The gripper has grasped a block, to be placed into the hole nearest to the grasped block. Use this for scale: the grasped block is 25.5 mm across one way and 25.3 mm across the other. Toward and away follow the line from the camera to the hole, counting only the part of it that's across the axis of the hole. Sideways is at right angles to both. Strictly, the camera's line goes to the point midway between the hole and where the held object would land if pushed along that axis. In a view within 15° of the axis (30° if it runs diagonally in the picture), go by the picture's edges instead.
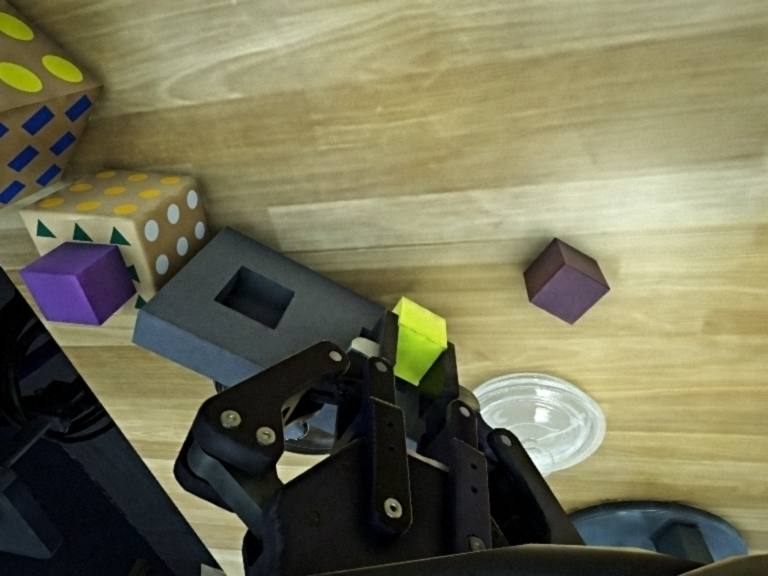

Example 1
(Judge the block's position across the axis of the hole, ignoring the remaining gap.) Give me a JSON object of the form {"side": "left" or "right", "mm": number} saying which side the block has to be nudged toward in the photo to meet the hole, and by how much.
{"side": "left", "mm": 5}

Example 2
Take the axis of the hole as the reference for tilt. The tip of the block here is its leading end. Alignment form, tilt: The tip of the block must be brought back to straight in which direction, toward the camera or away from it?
The tip must be brought back 8.5° away from the camera.
